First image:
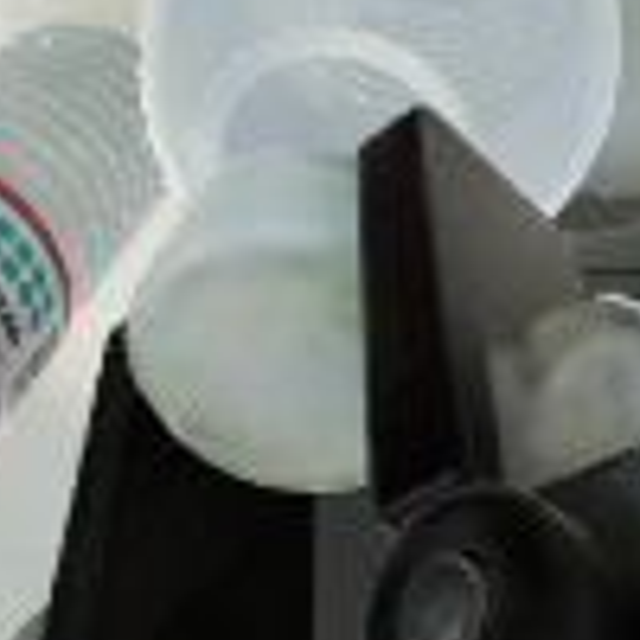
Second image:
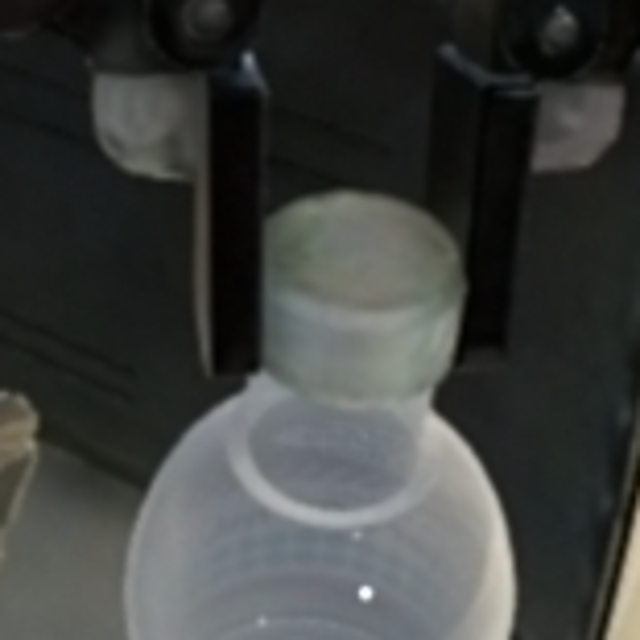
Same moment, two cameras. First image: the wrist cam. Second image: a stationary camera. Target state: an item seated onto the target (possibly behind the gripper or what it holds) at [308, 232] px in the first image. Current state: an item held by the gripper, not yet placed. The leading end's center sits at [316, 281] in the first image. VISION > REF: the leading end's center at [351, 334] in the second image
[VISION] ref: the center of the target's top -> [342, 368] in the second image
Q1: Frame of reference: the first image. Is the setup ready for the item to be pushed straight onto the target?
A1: No. Move the item 2.3 mm left and 3.1 mm to the near side. Then guide it straight on.
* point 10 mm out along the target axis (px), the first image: [285, 289]
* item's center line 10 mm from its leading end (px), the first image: [293, 345]
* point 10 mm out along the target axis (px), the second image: [348, 310]
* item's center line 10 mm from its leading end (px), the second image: [358, 275]
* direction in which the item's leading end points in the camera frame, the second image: [-0.06, 0.72, 0.69]
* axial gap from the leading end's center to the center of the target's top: 2.6 mm
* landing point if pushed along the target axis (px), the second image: [349, 348]
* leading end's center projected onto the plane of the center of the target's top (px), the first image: [321, 267]
